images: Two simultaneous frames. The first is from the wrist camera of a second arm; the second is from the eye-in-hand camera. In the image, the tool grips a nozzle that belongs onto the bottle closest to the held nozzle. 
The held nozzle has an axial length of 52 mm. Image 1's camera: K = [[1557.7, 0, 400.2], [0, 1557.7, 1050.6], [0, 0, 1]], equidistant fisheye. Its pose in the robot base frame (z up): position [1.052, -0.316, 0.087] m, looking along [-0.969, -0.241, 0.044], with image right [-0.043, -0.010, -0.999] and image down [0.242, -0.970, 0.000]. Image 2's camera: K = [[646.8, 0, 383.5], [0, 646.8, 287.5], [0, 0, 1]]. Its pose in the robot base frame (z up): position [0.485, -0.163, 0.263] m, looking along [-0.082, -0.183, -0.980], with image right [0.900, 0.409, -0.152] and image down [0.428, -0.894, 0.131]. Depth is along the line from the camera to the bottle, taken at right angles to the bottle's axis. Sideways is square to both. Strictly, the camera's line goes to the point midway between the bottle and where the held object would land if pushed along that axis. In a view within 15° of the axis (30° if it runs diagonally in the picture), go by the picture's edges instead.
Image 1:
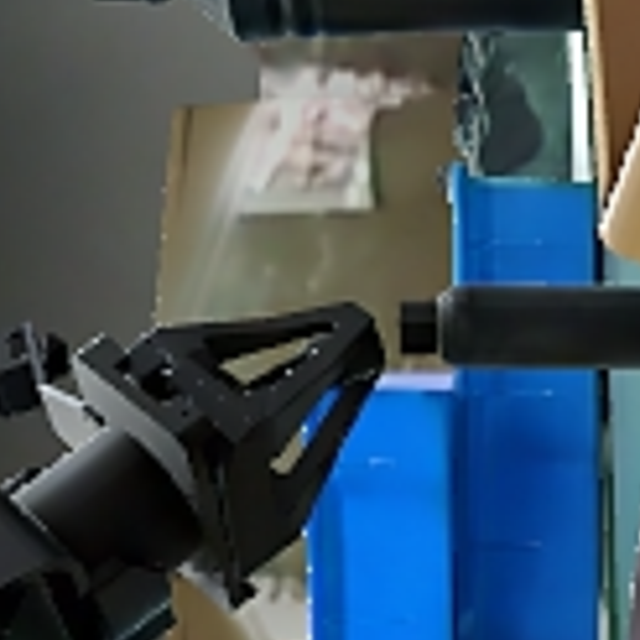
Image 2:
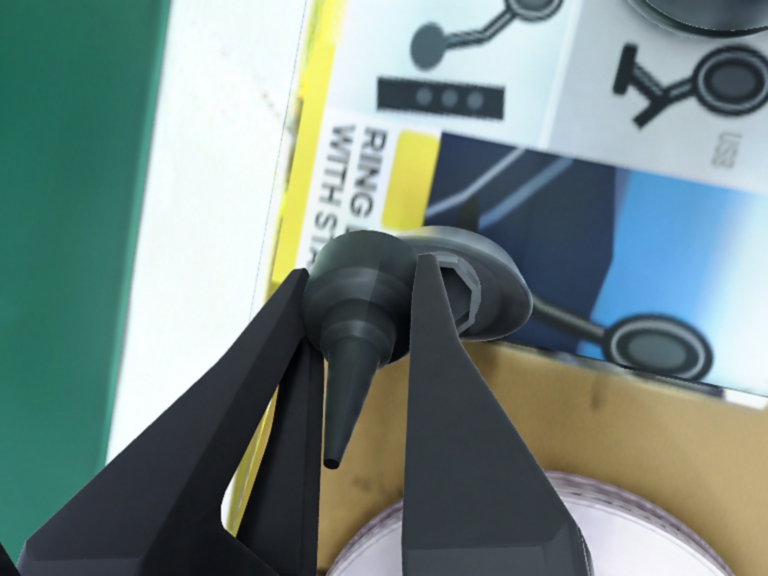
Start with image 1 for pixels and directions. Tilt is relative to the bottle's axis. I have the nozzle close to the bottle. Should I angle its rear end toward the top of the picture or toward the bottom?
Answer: Top
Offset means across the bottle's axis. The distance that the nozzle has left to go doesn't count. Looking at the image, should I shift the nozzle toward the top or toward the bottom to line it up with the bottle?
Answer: Shift it toward the top of the image.
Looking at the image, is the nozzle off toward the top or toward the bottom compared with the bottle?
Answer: It's off toward the bottom of the image.
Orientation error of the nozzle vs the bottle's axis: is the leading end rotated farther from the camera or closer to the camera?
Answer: farther
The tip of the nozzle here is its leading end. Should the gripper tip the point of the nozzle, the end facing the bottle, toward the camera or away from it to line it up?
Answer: Toward the camera
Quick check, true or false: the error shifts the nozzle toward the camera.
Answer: False
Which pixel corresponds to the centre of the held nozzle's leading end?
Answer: (371, 337)
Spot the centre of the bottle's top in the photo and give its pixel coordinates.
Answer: (399, 328)
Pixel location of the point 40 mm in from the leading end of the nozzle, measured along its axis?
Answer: (272, 377)
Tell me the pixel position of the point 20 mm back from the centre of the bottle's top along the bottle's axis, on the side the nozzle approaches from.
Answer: (344, 329)
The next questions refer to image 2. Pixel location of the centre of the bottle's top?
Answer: (435, 301)
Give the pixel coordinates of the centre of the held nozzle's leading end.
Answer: (370, 279)
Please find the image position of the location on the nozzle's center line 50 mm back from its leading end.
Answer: (333, 454)
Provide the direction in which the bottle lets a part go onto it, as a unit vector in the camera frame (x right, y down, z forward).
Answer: [0.15, -0.13, 0.98]
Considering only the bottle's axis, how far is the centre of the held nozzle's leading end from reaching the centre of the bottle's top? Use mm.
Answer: 11 mm
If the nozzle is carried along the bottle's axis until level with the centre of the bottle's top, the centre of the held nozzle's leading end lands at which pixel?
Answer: (378, 274)
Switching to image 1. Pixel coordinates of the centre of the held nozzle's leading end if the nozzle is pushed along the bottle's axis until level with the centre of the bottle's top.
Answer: (401, 336)
